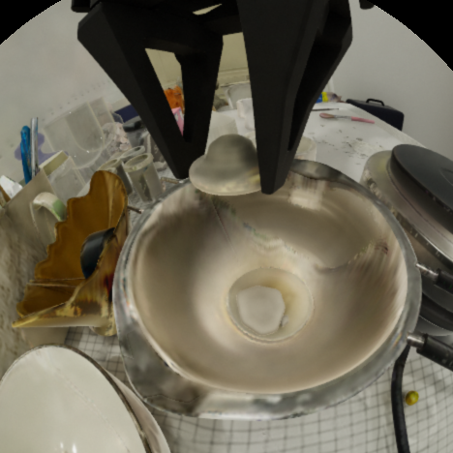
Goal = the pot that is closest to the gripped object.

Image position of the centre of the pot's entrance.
x=266, y=232
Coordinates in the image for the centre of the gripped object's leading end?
x=234, y=174
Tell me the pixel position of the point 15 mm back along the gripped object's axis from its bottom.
x=229, y=140
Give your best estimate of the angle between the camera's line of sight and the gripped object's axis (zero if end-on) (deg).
63°
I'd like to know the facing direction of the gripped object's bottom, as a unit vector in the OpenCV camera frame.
[0.17, 0.60, 0.79]
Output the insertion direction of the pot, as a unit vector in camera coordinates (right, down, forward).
[0.20, 0.58, 0.79]
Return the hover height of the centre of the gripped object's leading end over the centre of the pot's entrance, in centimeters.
1.57 cm
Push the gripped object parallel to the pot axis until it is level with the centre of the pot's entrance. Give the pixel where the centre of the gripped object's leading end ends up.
x=239, y=205
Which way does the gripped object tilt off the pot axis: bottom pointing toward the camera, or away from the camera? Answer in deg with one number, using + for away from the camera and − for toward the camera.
-1
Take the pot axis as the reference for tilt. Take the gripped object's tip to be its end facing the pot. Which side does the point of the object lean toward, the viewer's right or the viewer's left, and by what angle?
The viewer's left, 2°
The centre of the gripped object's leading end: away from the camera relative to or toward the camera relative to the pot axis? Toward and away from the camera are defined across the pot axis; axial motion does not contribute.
Away
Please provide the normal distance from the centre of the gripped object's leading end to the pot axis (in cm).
2.17 cm
